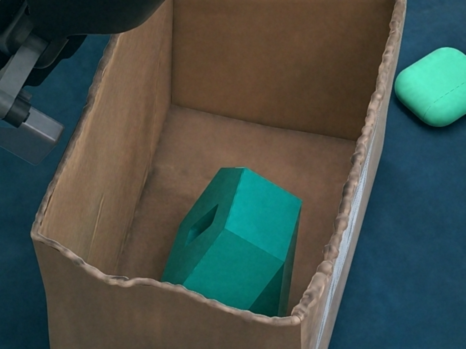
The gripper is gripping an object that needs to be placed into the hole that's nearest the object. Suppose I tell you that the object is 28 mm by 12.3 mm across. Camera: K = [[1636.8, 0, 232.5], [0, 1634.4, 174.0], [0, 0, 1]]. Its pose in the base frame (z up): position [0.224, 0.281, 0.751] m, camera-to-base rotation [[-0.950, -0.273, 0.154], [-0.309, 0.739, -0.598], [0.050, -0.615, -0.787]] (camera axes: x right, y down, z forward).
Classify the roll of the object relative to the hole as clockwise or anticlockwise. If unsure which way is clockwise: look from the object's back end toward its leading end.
Clockwise
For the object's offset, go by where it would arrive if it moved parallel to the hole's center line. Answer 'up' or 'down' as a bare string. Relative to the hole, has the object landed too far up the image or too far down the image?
down
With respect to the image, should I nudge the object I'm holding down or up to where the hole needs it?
up
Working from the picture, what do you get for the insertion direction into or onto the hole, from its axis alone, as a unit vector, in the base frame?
[-0.88, -0.06, -0.47]
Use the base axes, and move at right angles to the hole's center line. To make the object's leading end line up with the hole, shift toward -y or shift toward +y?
-y
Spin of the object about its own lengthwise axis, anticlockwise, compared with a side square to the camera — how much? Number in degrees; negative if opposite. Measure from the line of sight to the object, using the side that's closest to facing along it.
+33.2
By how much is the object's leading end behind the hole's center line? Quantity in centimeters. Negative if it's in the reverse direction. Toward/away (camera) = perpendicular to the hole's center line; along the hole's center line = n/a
-0.50
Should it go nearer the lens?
No
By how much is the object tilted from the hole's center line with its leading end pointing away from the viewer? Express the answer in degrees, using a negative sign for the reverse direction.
-0.6
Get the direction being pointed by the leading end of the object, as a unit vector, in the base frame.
[-0.89, -0.05, -0.46]
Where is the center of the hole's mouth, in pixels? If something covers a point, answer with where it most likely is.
[201, 225]
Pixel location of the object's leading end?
[51, 147]
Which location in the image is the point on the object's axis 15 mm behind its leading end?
[24, 131]
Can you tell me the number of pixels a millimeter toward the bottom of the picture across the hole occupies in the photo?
2.0
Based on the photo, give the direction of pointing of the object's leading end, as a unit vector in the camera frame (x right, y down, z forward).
[0.83, 0.49, 0.26]
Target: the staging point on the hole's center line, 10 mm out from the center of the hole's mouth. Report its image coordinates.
[184, 216]
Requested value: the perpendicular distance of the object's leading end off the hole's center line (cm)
0.57 cm
